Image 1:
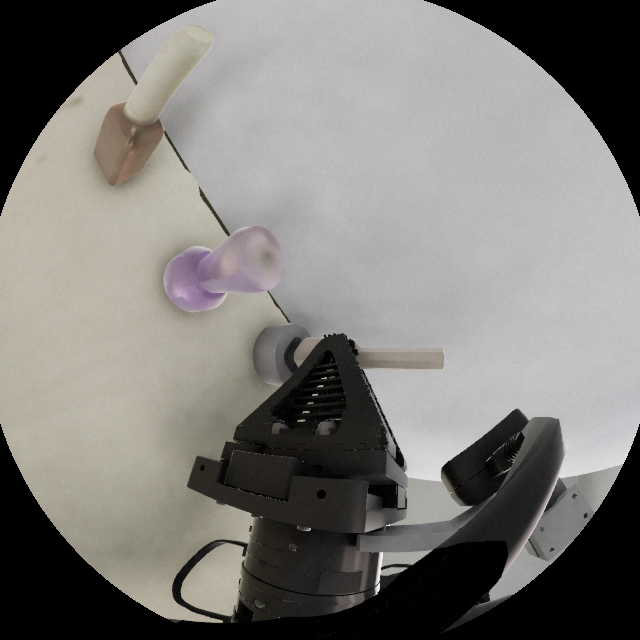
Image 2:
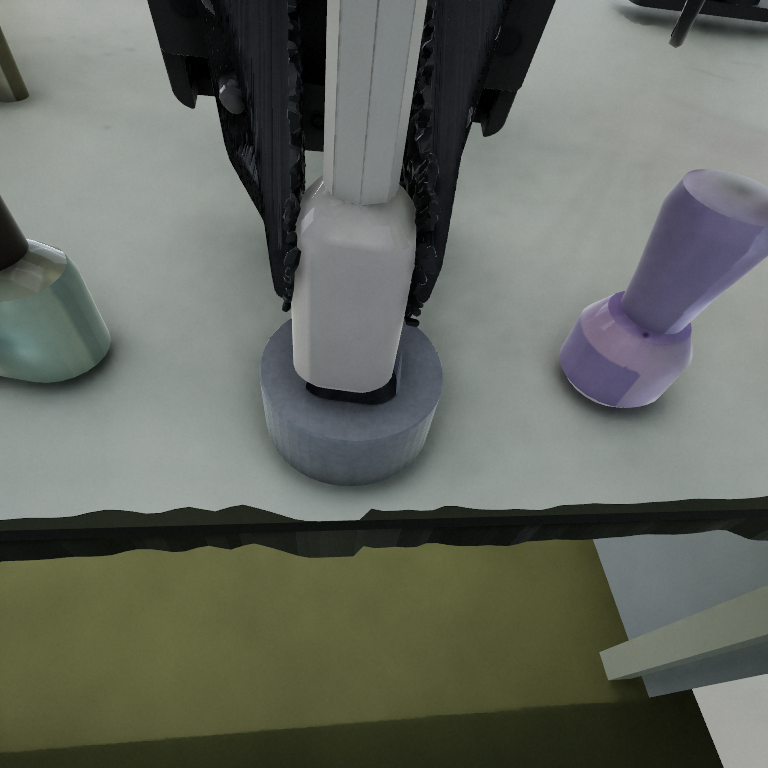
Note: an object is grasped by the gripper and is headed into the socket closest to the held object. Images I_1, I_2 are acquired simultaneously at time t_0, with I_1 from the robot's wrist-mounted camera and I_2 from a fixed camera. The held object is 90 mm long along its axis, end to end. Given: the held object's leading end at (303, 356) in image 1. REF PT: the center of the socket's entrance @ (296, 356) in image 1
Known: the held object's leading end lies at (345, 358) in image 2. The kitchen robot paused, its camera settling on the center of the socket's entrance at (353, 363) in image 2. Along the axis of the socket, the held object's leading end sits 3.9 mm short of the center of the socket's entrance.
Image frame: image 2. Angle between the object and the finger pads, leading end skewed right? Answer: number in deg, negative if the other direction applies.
0
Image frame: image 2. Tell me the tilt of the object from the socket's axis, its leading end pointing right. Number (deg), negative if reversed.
-1
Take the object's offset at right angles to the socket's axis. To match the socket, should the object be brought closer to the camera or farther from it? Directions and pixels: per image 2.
Farther
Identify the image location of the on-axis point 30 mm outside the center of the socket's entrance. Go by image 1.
(335, 358)
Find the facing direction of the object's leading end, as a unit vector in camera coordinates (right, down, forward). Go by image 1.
[-0.84, 0.05, 0.55]
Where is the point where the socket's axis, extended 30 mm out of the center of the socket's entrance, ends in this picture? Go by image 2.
(362, 261)
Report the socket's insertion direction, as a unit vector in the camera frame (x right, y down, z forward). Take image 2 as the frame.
[-0.11, 0.62, 0.77]
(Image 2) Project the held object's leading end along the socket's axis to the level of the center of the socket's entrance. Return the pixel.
(344, 369)
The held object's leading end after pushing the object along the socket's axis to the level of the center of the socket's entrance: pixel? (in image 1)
(299, 355)
